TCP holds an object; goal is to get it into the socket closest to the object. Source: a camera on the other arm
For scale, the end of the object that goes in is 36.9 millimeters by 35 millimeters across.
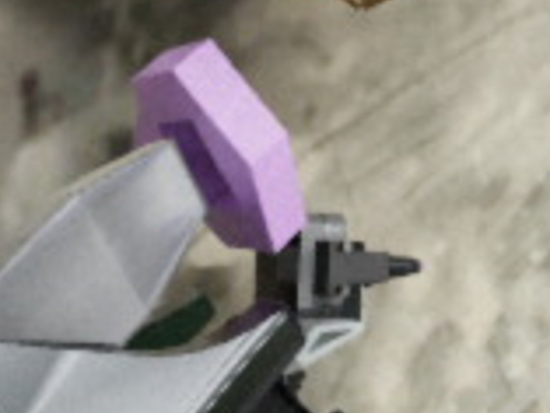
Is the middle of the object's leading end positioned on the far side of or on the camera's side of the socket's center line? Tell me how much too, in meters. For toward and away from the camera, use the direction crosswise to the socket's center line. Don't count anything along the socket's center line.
Unclear from this view: somewhere between 0.0110 m to the camera's side and 0.0060 m to the far side. I'd look again from closer, or from another side.

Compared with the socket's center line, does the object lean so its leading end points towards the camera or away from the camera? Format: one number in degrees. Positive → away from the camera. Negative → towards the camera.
3

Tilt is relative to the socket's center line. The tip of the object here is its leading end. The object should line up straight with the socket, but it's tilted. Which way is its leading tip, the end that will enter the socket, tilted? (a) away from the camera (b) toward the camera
a

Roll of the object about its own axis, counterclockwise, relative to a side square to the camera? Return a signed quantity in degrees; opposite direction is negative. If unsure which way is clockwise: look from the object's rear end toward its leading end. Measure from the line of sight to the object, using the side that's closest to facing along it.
-12

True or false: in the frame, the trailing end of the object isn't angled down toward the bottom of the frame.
True

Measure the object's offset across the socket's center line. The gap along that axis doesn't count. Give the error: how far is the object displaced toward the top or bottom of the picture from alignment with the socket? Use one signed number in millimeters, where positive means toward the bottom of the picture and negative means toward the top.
-3.3 mm

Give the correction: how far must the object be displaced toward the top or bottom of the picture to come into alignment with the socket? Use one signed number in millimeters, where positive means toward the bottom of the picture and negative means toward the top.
+3.3 mm

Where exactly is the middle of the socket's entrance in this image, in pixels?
(198, 167)

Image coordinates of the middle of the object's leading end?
(177, 176)

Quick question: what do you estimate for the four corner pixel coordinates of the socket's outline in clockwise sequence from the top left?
(156, 124), (192, 119), (245, 212), (205, 209)

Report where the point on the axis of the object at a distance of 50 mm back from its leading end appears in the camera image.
(80, 270)

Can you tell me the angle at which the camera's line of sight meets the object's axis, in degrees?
70°

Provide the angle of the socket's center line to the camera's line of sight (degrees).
72°

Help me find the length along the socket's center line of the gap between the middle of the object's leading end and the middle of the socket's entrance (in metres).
0.0099 m

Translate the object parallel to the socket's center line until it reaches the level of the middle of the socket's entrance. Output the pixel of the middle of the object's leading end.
(196, 158)
